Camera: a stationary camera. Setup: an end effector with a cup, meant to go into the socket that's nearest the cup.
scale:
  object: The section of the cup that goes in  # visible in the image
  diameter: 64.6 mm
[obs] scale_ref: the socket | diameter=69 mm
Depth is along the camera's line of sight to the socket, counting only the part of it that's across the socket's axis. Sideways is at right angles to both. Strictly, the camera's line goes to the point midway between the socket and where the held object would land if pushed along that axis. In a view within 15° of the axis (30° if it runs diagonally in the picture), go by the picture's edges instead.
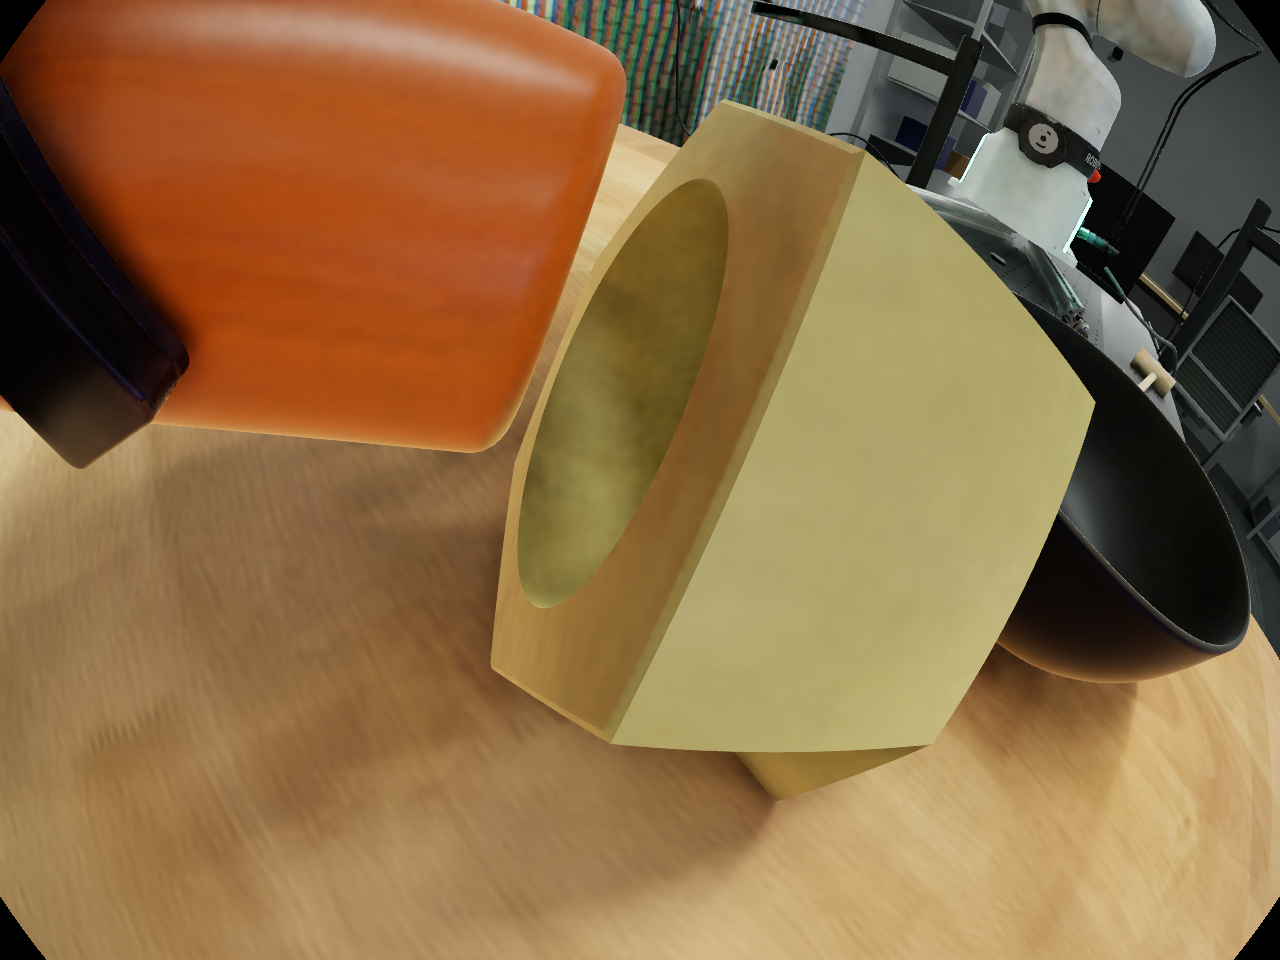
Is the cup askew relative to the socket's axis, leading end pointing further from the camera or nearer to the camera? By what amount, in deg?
Nearer, 1°

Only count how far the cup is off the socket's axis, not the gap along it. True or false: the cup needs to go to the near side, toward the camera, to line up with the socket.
False

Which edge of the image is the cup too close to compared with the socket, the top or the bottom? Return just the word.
top

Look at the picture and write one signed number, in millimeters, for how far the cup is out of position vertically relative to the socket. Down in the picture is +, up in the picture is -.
-14.8 mm

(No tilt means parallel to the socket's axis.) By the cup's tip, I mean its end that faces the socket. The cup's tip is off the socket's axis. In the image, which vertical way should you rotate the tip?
Down

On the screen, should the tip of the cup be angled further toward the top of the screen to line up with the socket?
No
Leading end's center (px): [555, 255]
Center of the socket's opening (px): [595, 382]
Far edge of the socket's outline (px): [564, 354]
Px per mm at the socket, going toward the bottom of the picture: 6.5
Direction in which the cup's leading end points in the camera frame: [0.91, 0.22, 0.34]
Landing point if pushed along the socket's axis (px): [643, 294]
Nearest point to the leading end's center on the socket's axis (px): [511, 350]
